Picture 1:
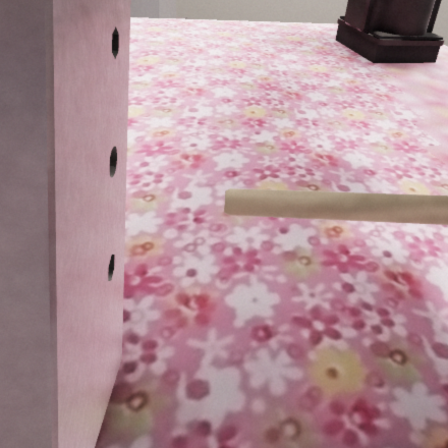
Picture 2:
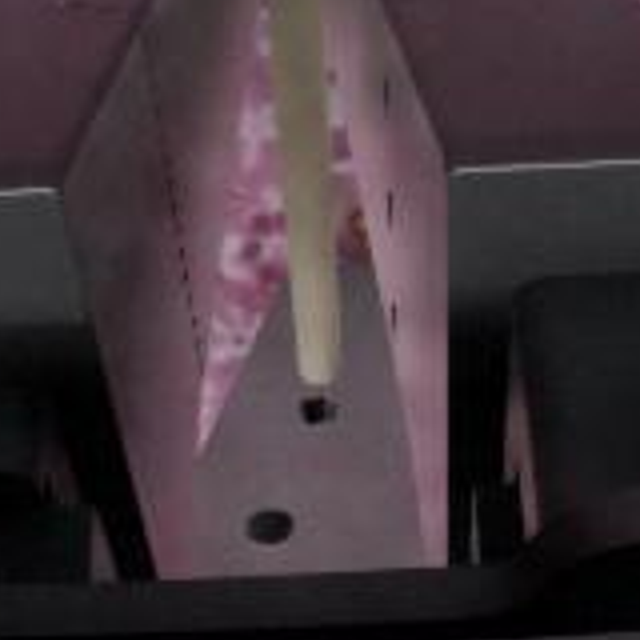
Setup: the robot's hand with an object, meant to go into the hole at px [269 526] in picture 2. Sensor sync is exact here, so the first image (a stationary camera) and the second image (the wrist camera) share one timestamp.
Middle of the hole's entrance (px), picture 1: (113, 161)
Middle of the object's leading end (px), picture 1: (224, 201)
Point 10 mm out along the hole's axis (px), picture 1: (171, 165)
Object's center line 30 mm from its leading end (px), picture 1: (392, 208)
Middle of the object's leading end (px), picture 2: (320, 373)
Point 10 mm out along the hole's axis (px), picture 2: (261, 459)
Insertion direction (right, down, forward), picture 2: [0.02, 0.83, 0.56]
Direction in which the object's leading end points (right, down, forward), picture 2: [0.01, 0.82, 0.57]
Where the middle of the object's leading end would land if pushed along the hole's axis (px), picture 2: (332, 510)
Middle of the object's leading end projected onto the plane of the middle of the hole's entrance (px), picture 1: (103, 195)

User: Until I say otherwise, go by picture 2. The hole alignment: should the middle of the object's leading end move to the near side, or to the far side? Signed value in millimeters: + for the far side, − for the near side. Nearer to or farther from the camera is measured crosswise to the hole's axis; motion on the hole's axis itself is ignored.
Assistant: -1.7

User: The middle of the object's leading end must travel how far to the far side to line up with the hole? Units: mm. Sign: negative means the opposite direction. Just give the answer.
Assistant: -1.7

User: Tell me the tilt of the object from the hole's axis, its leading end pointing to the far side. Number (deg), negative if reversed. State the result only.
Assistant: 0.9

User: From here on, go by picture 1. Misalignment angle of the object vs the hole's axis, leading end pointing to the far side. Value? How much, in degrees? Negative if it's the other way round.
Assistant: 0.9

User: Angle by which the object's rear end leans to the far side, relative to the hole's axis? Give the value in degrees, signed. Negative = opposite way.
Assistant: -0.9
